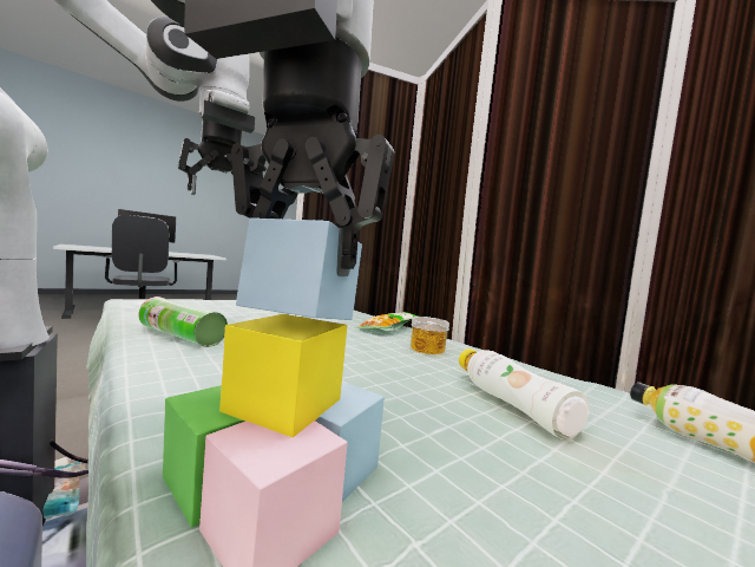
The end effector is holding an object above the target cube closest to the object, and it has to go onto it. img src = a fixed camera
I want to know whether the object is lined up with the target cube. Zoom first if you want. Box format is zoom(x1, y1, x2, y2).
zoom(180, 160, 400, 380)
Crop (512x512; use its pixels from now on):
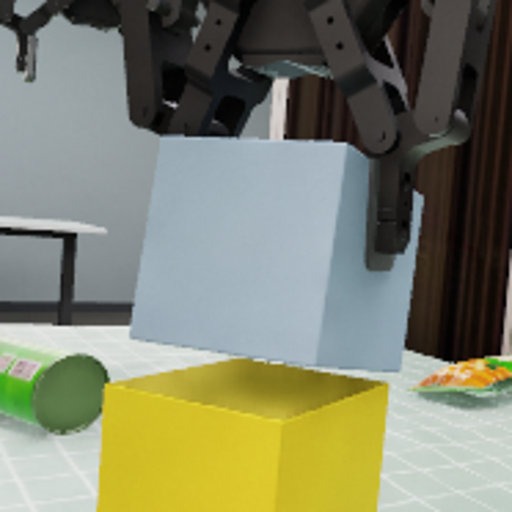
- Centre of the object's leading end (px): (274, 359)
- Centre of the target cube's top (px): (258, 381)
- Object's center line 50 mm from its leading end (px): (295, 221)
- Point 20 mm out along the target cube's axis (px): (262, 326)
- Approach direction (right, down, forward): [-0.10, 0.99, 0.08]
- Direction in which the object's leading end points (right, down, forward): [-0.12, 0.99, -0.10]
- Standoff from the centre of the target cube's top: 9.0 mm
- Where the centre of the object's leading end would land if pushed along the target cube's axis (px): (272, 383)
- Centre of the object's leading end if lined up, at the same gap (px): (260, 357)
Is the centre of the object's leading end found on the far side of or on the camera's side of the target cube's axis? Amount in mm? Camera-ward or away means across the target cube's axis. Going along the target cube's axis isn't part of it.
Hard to tell from this view: probably between 8.0 mm to the camera's side and 11.0 mm to the far side. I'd look again from closer, or from another side.
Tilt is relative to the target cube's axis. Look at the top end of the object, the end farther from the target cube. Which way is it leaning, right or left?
Right
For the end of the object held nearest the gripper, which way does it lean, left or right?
right
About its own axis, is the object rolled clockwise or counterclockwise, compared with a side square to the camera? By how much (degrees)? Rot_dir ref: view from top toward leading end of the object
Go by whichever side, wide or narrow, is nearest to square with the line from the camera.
Clockwise, 31°
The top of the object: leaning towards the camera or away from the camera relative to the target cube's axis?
Away
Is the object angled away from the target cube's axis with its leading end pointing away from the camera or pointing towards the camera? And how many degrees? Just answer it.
Towards, 9°
